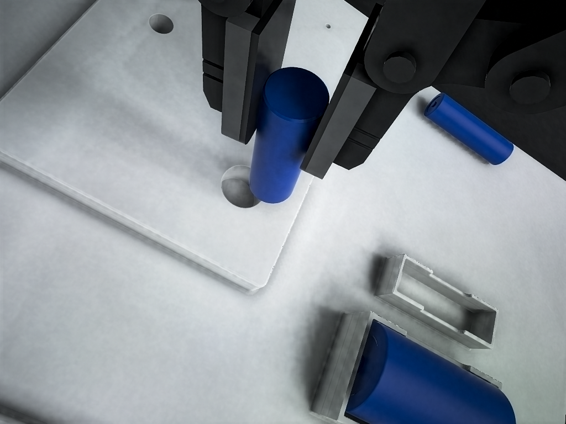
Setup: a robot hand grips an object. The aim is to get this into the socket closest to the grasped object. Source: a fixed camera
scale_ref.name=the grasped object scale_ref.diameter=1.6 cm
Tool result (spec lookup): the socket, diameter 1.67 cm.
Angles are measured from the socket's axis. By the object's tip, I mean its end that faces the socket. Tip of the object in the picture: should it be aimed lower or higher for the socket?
higher

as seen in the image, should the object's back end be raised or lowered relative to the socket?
it should be lowered.

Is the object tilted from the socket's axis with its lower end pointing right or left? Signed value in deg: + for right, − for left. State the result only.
13

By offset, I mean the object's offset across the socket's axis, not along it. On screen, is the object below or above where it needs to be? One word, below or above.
below

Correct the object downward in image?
No

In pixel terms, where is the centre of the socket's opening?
[243, 186]

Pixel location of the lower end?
[271, 182]

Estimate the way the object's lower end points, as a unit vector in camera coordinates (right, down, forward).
[-0.15, 0.37, 0.92]

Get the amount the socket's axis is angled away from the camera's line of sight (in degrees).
26°

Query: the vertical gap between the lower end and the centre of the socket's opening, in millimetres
13.0 mm

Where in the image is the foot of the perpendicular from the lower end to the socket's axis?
[253, 173]

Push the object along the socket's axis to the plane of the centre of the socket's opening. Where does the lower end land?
[259, 194]

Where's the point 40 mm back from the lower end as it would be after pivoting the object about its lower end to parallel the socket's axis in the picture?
[323, 128]
